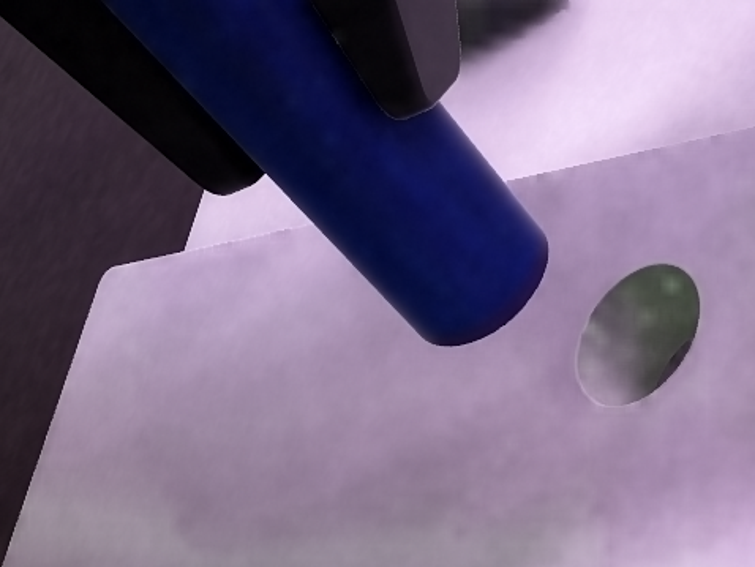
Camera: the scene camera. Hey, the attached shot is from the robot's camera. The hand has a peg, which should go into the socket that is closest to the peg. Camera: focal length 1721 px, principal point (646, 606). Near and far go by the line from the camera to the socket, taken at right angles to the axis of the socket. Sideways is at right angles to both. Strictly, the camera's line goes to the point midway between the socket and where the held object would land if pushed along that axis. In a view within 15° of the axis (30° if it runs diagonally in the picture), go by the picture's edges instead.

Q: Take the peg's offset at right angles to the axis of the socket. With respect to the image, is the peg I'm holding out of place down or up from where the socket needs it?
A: down
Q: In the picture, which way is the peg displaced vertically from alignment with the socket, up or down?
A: Down
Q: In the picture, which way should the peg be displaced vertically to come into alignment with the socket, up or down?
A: Up
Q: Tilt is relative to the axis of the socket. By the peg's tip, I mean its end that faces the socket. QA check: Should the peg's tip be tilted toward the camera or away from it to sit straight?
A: The tip should be tilted 2° toward the camera.
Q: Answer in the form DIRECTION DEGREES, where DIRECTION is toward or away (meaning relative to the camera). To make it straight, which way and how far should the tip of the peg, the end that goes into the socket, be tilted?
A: toward 2
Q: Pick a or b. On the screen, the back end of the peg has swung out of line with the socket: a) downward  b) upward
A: b
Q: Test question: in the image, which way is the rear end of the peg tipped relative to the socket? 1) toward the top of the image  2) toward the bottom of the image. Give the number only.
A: 1
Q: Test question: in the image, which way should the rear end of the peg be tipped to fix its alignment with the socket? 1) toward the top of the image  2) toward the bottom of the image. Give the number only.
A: 2
